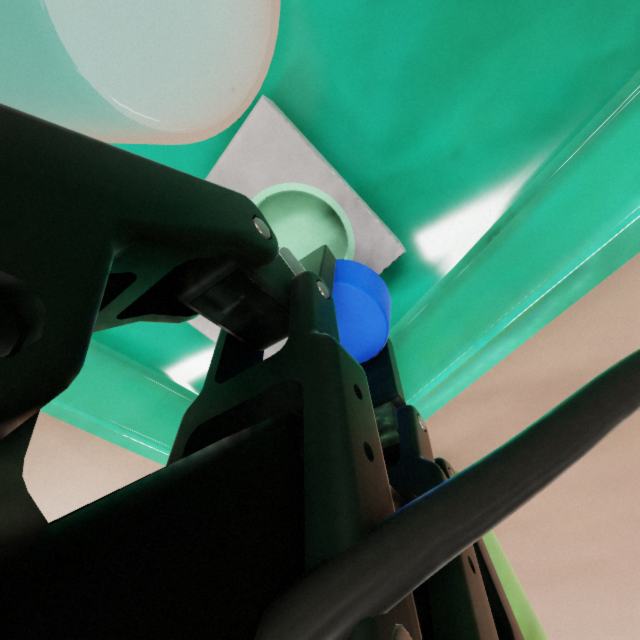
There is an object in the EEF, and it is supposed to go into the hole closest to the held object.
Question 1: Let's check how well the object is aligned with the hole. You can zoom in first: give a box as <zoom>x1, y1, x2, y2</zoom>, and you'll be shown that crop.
<zoom>190, 80, 510, 400</zoom>
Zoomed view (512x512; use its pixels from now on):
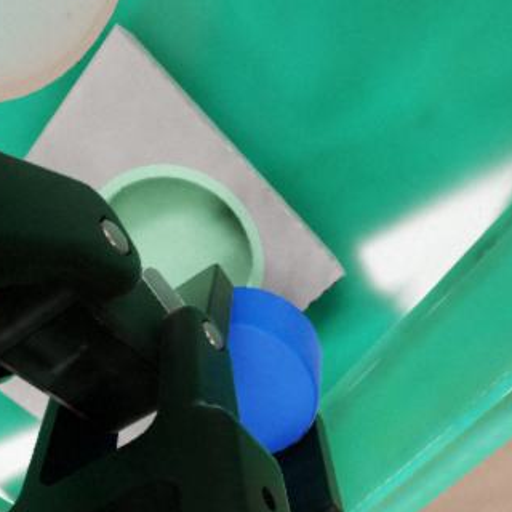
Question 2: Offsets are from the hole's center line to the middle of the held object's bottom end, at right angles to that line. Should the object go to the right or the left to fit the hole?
It should go to the left.
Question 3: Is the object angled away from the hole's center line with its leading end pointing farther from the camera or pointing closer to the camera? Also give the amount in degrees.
Closer, 8 degrees
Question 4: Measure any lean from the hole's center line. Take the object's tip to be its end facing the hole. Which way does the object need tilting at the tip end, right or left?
Left
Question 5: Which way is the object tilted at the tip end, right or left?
Right
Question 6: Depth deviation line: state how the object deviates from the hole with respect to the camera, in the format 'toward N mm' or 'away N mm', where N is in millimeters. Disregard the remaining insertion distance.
away 16.4 mm
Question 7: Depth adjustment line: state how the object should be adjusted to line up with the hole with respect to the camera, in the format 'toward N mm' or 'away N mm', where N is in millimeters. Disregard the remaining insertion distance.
toward 16.4 mm
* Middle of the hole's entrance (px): [167, 268]
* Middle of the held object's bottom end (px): [244, 357]
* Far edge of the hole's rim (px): [155, 344]
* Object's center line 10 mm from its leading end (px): [237, 379]
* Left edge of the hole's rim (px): [83, 249]
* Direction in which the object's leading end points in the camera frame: [0.22, -0.56, 0.80]
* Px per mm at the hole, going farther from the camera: 4.0
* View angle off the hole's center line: 18 degrees
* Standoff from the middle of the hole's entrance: 5.1 mm
